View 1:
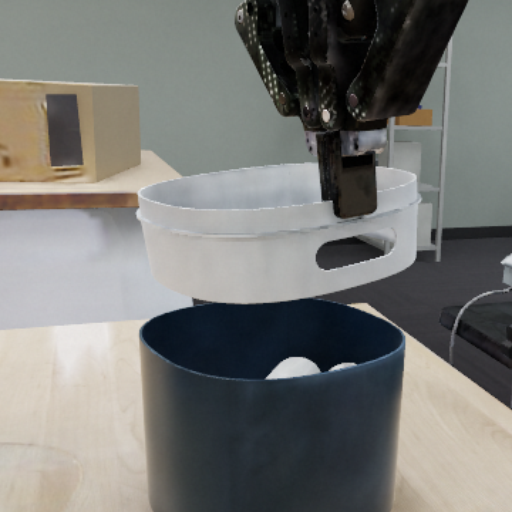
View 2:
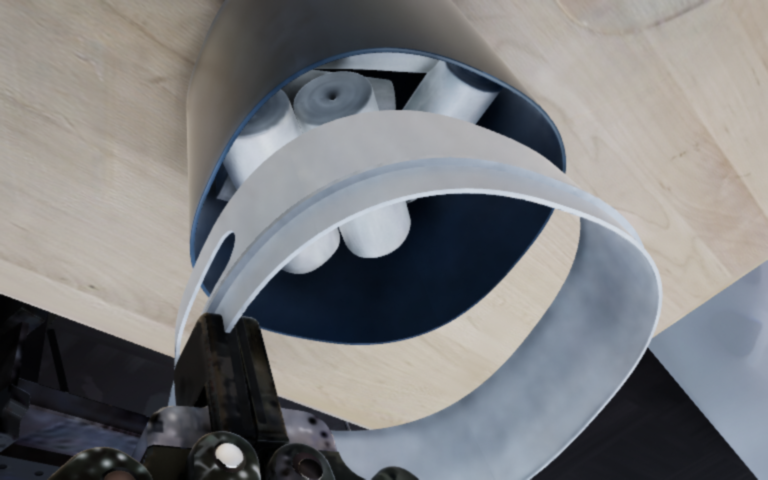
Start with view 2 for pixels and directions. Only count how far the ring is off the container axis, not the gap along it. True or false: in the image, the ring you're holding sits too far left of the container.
True
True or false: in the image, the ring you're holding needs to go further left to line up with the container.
False
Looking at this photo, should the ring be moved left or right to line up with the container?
It should be moved right.
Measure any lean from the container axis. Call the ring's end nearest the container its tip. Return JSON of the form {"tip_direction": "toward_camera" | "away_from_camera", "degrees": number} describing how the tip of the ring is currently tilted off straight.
{"tip_direction": "away_from_camera", "degrees": 4}
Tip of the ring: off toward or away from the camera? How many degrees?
Away, 4°
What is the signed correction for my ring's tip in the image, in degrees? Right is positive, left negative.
4°
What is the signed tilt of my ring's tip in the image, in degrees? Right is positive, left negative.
-4°
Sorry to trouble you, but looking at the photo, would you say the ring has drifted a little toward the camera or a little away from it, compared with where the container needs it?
toward
